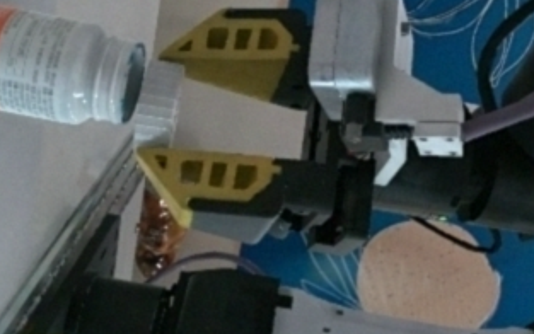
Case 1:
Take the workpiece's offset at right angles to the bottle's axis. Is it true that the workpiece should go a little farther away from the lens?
No
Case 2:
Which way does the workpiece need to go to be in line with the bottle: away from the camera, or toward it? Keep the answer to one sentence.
It needs to go toward the camera.
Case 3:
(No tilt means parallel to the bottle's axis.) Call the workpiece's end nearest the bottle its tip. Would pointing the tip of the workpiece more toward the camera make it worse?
Yes
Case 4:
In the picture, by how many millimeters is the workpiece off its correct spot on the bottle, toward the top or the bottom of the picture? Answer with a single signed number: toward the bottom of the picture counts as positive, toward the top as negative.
+8.8 mm
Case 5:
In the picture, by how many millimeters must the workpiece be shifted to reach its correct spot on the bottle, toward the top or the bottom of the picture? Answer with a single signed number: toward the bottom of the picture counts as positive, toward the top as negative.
-8.8 mm
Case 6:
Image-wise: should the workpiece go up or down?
Up
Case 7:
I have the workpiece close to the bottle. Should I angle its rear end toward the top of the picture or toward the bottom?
Bottom
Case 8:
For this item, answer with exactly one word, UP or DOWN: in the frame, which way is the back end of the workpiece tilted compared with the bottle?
UP
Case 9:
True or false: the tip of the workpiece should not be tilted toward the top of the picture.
False
